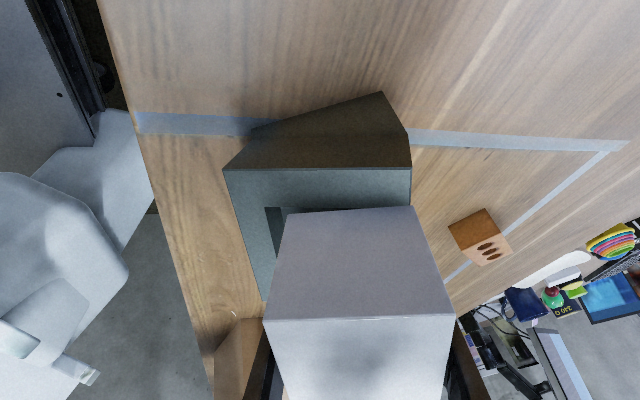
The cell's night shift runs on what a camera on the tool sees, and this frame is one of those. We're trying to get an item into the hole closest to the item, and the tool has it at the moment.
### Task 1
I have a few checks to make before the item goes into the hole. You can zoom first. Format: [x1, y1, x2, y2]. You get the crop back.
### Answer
[200, 50, 550, 400]
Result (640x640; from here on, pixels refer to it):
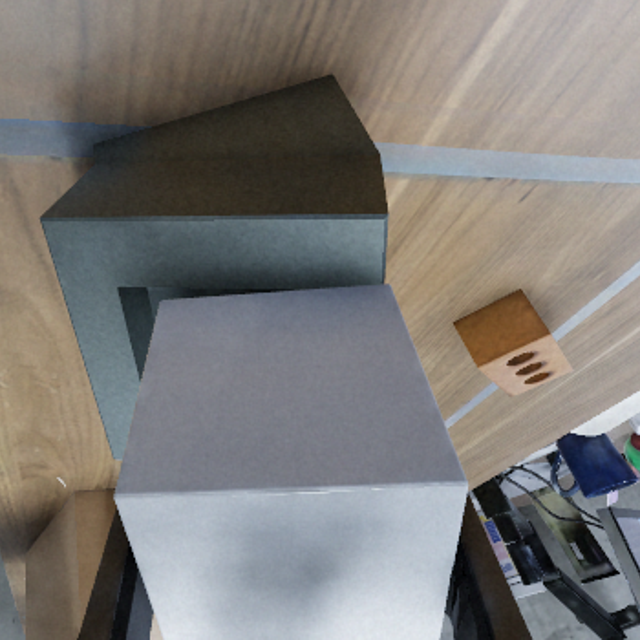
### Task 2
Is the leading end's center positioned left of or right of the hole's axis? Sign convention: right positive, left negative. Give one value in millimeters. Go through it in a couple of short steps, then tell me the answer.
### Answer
Leading end at [279, 376], hole at [229, 371]
Gap along the axis ≈ 5.5 mm
Pushed straight in, it lands at [281, 364]
Its miss has a component of 49.4 px right
Scale that way ≈ 3.07 px/mm
Offset = 49.4 / 3.07 = 16.1 mm
Final answer: +16.1
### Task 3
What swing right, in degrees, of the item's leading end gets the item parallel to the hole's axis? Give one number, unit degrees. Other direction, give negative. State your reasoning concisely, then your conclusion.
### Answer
Leading end at [279, 376]
50 mm back along its center line: [289, 522]
If it were straight, that would be at [258, 519]
The difference has a component of 31.1 px right
At about 4.26 px/mm, that's 31.1 / 4.26 = 7.3 mm
Its tail end leans asin(7.3 / 50) = 8° that way, so its leading end points left
Final answer: +8
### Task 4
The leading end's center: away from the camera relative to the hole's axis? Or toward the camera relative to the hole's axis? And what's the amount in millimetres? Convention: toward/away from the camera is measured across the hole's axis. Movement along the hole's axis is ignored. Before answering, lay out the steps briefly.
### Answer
Leading end at [279, 376], hole at [229, 371]
Gap along the axis ≈ 5.5 mm
Pushed straight in, it lands at [281, 364]
Its miss has a component of 17.5 px toward the camera
Scale that way ≈ 2.27 px/mm
Offset = 17.5 / 2.27 = 7.7 mm
Final answer: toward, 7.7 mm
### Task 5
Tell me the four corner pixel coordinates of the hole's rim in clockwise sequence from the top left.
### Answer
[116, 286], [330, 290], [330, 447], [152, 432]
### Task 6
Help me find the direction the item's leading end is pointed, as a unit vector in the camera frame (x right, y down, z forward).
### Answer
[0.05, -0.54, 0.84]
